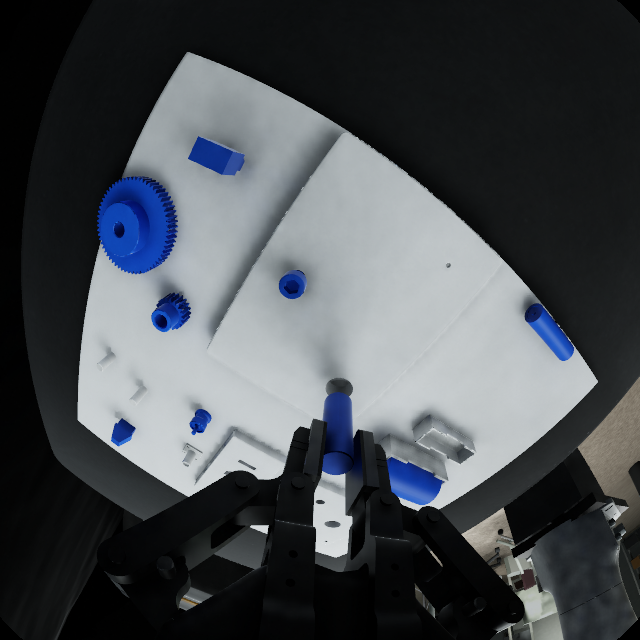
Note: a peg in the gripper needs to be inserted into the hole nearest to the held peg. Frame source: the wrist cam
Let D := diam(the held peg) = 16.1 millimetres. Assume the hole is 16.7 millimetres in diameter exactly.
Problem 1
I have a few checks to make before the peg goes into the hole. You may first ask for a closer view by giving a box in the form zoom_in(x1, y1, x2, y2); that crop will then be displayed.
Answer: zoom_in(240, 320, 410, 490)
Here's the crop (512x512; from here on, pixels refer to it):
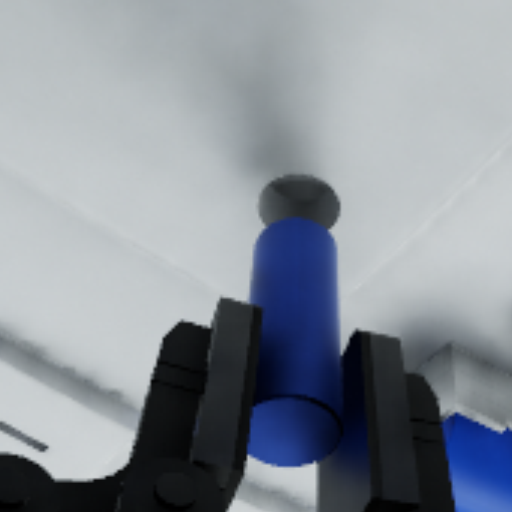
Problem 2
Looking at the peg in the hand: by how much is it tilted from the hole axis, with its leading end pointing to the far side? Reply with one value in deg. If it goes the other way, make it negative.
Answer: 6
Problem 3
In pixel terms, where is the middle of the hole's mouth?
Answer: (298, 207)
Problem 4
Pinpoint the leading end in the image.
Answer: (295, 251)
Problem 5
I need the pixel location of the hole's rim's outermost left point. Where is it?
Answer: (257, 204)
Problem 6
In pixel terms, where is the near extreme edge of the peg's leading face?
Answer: (298, 216)
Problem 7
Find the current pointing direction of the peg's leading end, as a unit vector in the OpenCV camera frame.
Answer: [0.07, -0.32, 0.95]
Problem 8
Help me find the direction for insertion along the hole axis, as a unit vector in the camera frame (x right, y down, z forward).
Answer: [0.10, -0.42, 0.90]
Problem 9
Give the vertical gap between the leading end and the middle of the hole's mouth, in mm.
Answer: 13 mm
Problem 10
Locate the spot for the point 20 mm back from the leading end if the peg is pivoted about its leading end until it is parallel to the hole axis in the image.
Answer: (289, 324)
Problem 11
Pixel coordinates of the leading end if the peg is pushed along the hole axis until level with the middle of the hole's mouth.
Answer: (299, 208)
